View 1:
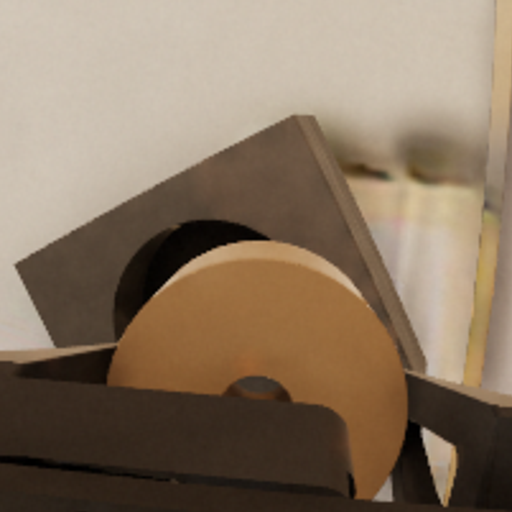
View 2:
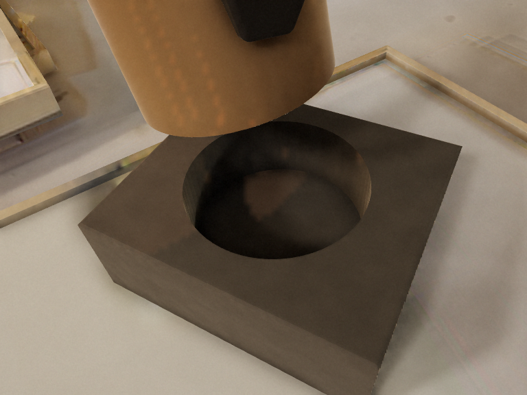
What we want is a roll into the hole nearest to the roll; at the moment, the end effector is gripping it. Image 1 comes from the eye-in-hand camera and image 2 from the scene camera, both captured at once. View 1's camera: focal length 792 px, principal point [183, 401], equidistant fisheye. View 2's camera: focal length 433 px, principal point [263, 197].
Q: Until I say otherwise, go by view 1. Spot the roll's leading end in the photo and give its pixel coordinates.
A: [259, 363]
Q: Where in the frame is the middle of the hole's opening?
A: [212, 327]
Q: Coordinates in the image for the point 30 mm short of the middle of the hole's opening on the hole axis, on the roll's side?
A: [184, 352]
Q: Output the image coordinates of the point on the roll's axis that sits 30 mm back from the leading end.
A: [257, 391]
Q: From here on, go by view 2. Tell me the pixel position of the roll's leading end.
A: [237, 82]
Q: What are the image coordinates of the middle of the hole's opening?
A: [275, 180]
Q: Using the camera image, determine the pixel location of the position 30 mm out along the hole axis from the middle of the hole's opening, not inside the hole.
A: [270, 115]
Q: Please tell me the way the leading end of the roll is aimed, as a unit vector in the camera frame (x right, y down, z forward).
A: [0.24, 0.74, 0.63]
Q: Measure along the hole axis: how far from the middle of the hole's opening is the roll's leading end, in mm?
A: 30 mm
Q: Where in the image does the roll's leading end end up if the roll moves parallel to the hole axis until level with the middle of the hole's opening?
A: [245, 147]
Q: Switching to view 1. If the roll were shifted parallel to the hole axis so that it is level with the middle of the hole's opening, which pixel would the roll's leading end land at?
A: [280, 335]
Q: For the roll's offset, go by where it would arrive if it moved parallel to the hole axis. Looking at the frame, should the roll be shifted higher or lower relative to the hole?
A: Higher
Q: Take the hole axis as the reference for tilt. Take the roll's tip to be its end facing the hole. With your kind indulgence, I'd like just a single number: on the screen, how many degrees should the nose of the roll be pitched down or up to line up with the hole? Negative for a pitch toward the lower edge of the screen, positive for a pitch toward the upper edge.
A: +4°
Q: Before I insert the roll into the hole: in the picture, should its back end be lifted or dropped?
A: Dropped
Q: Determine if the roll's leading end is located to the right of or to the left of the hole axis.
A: Right
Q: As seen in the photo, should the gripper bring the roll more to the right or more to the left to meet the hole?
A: It should bring it more to the left.
